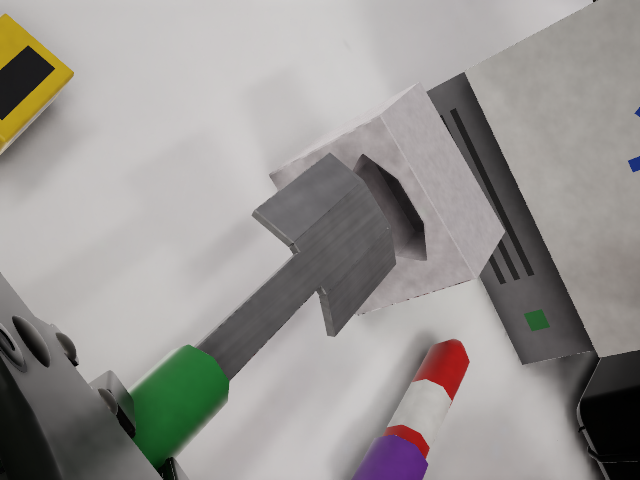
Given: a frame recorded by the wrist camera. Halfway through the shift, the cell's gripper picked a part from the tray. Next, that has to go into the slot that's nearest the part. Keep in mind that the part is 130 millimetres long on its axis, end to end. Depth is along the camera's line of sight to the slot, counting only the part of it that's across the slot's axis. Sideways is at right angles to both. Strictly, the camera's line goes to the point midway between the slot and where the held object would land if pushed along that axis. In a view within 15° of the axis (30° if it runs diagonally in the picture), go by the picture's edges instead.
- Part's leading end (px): [359, 210]
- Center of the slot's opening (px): [391, 209]
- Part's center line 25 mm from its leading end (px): [317, 251]
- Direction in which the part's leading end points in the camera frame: [0.49, -0.46, 0.74]
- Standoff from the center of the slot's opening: 22 mm
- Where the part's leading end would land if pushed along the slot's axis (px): [390, 179]
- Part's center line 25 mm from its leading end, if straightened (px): [318, 252]
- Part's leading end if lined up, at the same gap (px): [361, 242]
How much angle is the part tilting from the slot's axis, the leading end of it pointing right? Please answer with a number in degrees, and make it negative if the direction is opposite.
1.1
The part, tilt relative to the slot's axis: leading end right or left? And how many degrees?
1.1° right
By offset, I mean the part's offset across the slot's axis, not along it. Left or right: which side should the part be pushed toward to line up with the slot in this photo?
right
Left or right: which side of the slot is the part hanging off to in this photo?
left
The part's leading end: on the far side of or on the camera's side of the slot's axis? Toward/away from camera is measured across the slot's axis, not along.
Camera's side
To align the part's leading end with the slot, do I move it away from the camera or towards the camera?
Away
